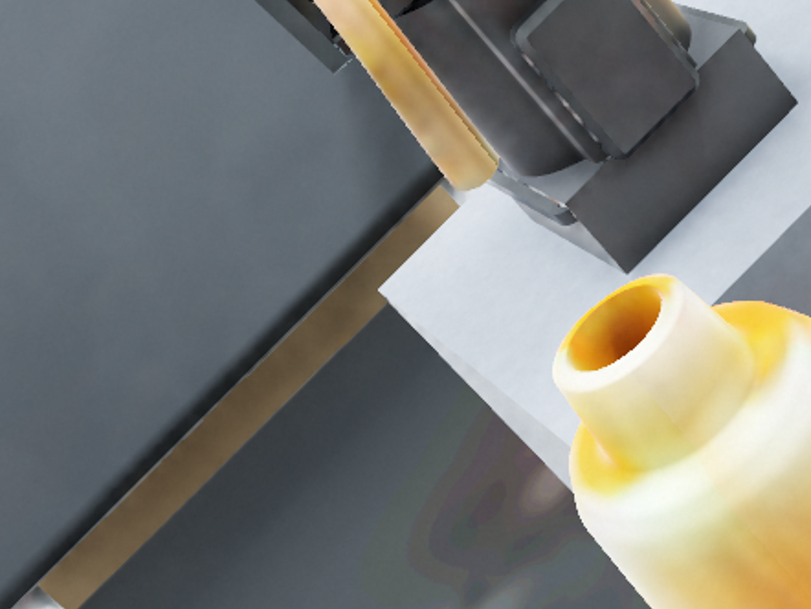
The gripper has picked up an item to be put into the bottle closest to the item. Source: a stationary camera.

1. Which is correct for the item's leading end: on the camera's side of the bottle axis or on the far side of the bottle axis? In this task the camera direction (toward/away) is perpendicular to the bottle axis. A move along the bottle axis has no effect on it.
far side
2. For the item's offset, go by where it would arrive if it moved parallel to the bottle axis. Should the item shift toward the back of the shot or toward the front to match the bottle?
Toward the front
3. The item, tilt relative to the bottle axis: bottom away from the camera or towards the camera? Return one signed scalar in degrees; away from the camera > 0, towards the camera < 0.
9
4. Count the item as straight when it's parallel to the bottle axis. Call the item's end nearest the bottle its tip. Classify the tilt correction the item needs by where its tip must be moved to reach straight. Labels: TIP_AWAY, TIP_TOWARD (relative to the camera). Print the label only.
TIP_TOWARD
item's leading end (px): (479, 175)
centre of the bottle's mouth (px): (614, 329)
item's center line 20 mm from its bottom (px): (380, 70)
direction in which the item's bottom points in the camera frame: [0.62, 0.57, 0.54]
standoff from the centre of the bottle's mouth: 27.2 mm
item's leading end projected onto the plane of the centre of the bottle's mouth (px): (610, 319)
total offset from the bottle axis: 2.6 mm
